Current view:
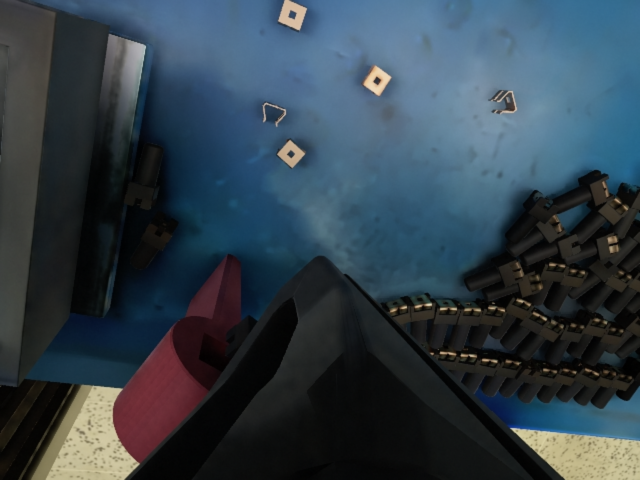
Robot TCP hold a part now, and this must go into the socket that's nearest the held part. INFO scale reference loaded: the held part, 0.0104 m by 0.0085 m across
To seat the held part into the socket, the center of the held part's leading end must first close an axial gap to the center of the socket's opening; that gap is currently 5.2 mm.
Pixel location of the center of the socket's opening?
[224, 357]
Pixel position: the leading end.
[241, 355]
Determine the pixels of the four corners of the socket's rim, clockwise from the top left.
[203, 332], [246, 356], [245, 385], [198, 359]
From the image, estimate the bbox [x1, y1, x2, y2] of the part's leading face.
[224, 332, 257, 378]
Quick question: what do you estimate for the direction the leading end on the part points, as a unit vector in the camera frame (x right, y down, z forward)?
[-0.74, 0.64, 0.22]
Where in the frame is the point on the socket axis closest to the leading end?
[236, 343]
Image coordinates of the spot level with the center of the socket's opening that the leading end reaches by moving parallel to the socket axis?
[228, 370]
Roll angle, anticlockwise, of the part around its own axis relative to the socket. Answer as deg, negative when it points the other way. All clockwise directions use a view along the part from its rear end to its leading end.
6
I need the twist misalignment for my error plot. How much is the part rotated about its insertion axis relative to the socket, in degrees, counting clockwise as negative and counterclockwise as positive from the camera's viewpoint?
6°
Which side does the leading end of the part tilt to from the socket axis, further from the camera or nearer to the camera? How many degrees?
Further, 1 degree
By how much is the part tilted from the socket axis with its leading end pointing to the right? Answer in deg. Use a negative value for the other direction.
-9
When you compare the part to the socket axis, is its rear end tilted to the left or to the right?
Right
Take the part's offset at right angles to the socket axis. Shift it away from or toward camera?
Away
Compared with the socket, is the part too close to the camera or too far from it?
Too close
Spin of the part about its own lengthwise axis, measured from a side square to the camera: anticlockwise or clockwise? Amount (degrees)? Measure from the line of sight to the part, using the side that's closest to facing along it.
Anticlockwise, 33 degrees
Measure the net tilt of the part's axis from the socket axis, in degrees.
9 degrees
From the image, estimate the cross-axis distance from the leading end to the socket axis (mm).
4.1 mm
